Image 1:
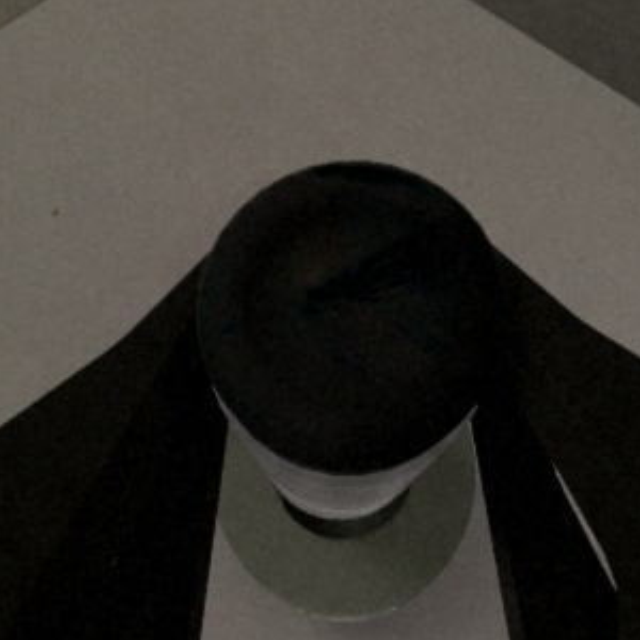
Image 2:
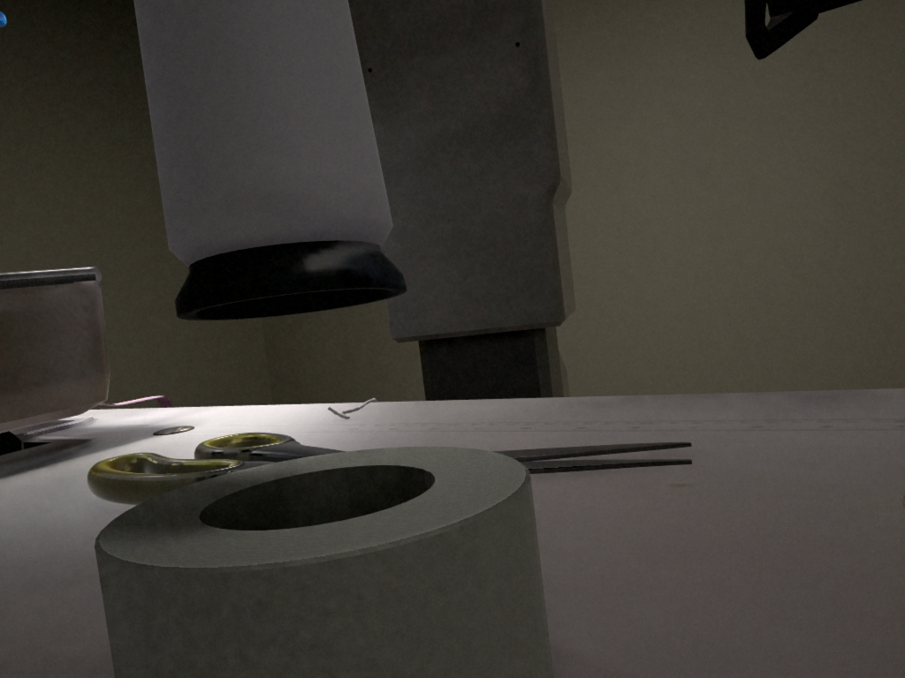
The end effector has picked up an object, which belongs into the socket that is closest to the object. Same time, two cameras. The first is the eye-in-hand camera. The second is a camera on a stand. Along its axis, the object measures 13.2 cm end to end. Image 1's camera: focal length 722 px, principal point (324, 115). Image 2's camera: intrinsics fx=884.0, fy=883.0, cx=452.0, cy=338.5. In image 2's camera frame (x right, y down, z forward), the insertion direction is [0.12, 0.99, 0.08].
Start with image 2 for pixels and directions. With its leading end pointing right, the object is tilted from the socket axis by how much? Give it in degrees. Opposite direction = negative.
0

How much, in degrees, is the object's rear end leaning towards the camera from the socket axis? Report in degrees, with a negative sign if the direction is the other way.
-7

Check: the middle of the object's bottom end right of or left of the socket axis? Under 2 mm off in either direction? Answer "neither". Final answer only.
neither
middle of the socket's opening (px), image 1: (342, 457)
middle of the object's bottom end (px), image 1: (340, 430)
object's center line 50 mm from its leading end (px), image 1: (332, 403)
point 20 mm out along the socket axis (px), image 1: (341, 443)
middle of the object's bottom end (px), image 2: (294, 304)
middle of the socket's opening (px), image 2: (319, 494)
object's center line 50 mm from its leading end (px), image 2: (262, 50)
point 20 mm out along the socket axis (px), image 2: (306, 393)
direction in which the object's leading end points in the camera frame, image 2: [0.13, 0.99, -0.04]
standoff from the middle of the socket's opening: 37 mm
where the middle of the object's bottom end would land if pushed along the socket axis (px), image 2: (320, 493)
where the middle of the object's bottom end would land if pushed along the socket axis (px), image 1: (342, 459)
